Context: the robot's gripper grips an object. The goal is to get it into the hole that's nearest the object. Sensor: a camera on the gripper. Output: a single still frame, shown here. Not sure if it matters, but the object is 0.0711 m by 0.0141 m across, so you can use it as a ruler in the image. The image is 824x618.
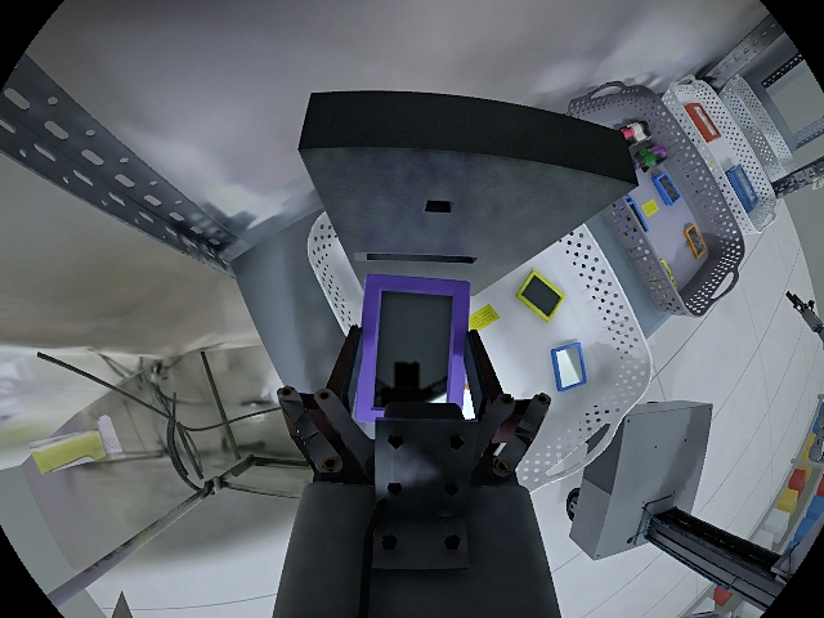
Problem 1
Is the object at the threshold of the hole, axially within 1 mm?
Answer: No
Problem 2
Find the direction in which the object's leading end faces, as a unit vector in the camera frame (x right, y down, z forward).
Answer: [0.07, -0.99, 0.11]
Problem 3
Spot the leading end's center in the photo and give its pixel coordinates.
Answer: [418, 278]
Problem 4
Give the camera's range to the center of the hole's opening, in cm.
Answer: 21.2 cm
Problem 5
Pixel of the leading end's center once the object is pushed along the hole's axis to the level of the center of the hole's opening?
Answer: [418, 261]
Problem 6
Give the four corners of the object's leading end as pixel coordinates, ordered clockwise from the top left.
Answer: [365, 272], [471, 280], [467, 284], [367, 276]
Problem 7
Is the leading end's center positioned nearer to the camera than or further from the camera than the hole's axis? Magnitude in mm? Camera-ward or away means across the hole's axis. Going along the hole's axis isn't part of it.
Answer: Hard to tell from this view: probably between 2.0 mm nearer and 12.0 mm further. A closer look or another angle would help.
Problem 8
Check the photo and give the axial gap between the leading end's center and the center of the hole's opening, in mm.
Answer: 11.6
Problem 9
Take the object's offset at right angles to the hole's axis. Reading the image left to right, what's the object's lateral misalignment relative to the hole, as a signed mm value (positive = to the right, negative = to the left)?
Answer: -2.3 mm
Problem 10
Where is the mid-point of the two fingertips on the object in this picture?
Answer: [413, 335]
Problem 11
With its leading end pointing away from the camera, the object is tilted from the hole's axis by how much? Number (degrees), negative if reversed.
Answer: -1
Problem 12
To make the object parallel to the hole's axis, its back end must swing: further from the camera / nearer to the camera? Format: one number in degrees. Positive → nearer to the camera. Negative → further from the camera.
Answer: 1
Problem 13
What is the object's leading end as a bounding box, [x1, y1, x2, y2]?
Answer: [365, 272, 471, 284]
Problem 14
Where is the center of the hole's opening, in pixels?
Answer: [421, 258]
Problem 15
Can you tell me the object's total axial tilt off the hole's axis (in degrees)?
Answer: 3
